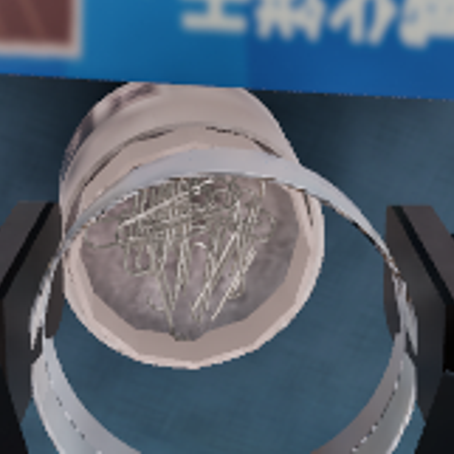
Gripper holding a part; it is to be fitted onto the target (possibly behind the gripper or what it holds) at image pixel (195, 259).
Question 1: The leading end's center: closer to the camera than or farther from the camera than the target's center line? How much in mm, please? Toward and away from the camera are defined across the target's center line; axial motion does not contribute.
Closer, 8.3 mm
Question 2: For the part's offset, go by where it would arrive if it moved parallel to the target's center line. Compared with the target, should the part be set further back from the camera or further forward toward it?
Further back
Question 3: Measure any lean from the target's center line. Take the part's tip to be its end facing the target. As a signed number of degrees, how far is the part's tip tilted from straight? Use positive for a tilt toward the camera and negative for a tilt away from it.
-7°
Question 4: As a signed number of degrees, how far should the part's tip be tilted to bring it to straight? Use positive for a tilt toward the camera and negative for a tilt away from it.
+7°
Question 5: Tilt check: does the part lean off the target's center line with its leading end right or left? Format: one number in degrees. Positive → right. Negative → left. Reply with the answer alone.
+7
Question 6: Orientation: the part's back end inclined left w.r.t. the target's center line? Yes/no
Yes
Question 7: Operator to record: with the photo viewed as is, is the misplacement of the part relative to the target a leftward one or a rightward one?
Rightward
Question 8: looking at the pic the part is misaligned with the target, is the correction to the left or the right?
to the left
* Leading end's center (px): (221, 315)
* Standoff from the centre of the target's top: 33.1 mm
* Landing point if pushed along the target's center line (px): (197, 220)
